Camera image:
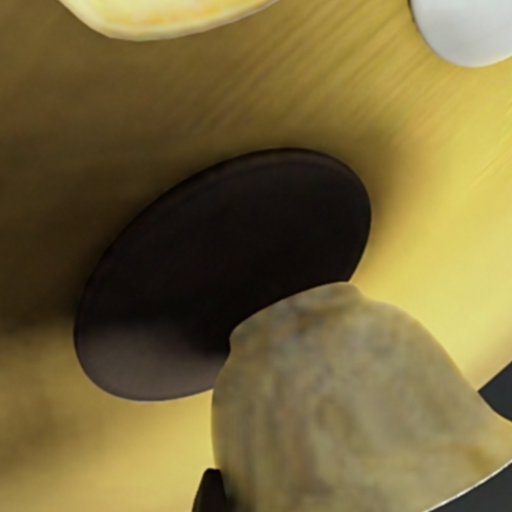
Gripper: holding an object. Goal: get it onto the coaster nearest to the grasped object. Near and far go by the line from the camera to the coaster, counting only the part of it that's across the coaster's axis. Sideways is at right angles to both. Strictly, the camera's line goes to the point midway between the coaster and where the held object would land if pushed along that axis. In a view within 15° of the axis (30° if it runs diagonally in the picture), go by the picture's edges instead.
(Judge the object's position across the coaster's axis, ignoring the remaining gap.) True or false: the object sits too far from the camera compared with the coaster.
False
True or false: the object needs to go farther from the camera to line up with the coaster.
True
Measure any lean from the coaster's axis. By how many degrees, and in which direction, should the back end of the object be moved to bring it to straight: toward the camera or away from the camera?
15°, toward the camera
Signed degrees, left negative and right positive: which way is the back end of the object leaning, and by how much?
-14°
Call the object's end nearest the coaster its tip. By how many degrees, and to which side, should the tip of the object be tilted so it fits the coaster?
14° to the left
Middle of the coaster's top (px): (237, 297)
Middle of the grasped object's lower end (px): (294, 312)
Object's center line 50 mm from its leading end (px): (366, 491)
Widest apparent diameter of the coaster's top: 339 px
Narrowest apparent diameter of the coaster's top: 187 px
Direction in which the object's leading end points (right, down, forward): [-0.36, -0.92, 0.17]
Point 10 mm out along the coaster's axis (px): (255, 322)
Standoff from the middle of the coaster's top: 19.7 mm
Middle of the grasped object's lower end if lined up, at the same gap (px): (272, 347)
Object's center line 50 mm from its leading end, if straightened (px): (408, 468)
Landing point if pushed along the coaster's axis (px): (256, 263)
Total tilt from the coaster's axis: 20 degrees
